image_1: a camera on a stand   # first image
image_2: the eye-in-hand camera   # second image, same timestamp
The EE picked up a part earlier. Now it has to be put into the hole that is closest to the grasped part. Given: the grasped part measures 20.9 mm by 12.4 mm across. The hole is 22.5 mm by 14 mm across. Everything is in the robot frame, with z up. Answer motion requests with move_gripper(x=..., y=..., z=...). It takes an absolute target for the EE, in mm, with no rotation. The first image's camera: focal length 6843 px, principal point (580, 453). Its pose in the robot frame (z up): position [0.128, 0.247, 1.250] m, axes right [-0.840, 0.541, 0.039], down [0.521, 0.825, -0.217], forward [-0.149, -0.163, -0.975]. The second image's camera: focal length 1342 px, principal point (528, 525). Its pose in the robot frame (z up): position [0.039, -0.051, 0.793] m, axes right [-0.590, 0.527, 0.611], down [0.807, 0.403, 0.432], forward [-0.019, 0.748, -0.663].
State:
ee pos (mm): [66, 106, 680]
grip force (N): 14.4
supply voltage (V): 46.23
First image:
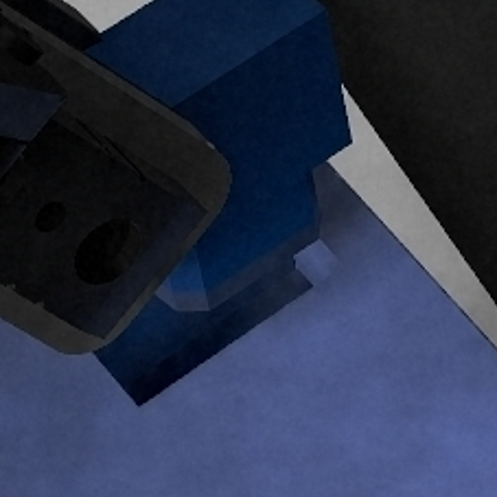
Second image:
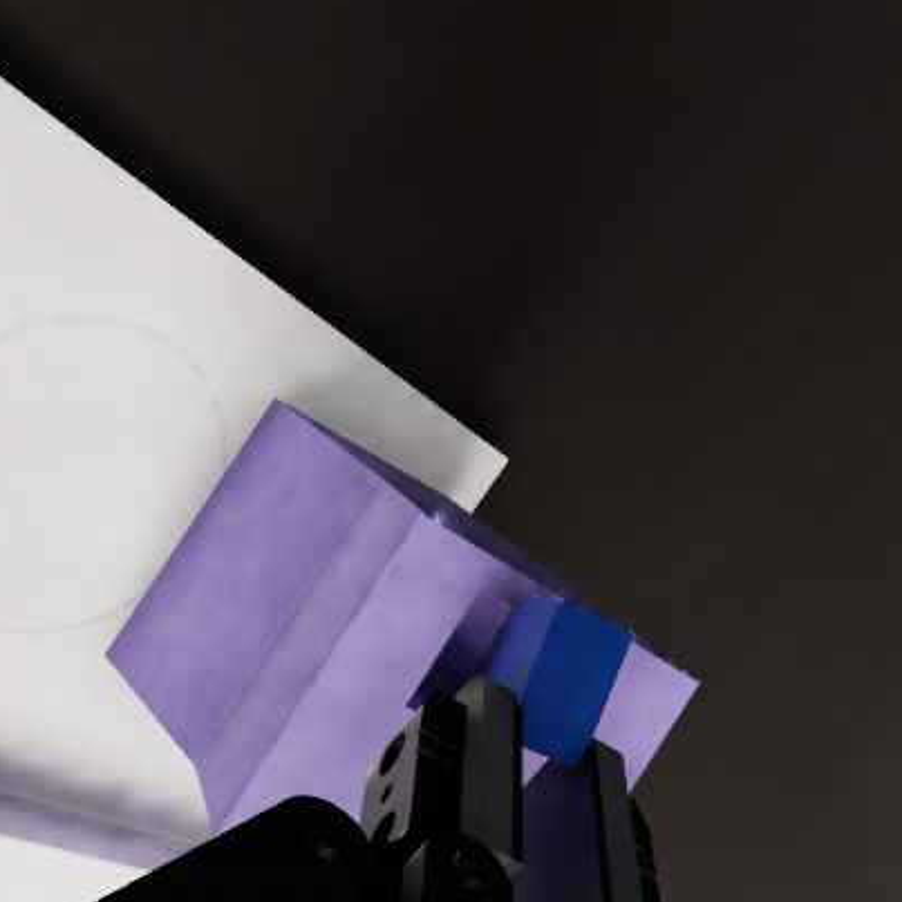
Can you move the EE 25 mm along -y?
move_gripper(x=66, y=81, z=680)
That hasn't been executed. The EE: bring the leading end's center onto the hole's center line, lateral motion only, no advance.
move_gripper(x=70, y=104, z=679)
